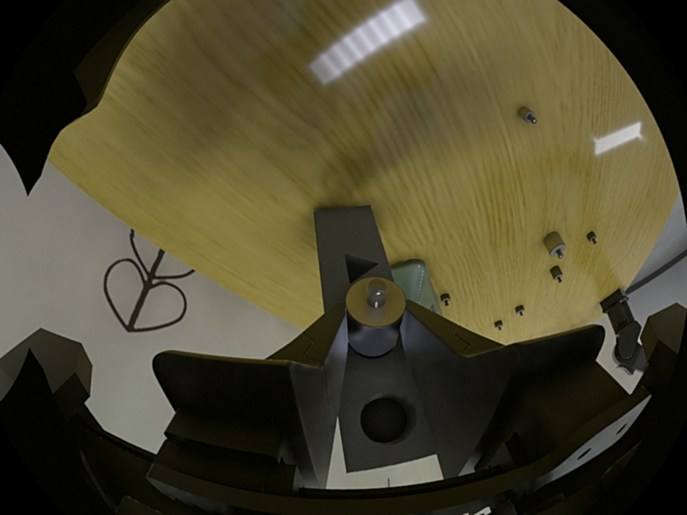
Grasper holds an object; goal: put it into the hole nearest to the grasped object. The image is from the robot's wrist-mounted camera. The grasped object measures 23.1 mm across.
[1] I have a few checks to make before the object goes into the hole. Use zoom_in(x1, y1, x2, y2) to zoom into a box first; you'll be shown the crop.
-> zoom_in(310, 250, 440, 380)
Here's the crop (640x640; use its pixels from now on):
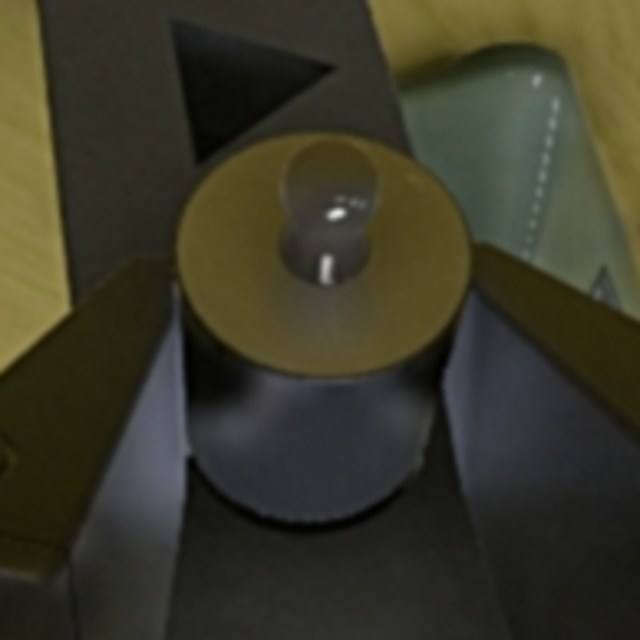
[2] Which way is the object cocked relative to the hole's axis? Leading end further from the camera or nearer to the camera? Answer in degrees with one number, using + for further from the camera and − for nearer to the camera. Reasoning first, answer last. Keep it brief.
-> If it were straight, the object would be seen about 22° from end-on
It's seen about 27° from end-on
Its rear end leans 27 - 22 = 5° further from the camera, so its leading end points nearer to the camera
=> -5
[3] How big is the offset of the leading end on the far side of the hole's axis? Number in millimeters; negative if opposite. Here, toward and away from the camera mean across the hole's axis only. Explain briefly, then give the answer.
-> Leading end at (306, 408), hole at (305, 415)
Gap along the axis ≈ 7.6 mm
Pushed straight in, it lands at (301, 436)
Its miss has a component of 21.1 px nearer to the camera
Scale that way ≈ 9.38 px/mm
Offset = 21.1 / 9.38 = 2.2 mm
=> -2.2
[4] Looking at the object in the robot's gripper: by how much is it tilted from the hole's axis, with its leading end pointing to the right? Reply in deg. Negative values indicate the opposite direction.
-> 1
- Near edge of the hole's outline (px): (284, 533)
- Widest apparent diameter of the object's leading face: 247 px
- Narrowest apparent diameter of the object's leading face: 217 px
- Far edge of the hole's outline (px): (323, 304)
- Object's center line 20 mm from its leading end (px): (319, 295)
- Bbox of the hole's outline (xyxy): [179, 303, 429, 535]
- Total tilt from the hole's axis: 6°
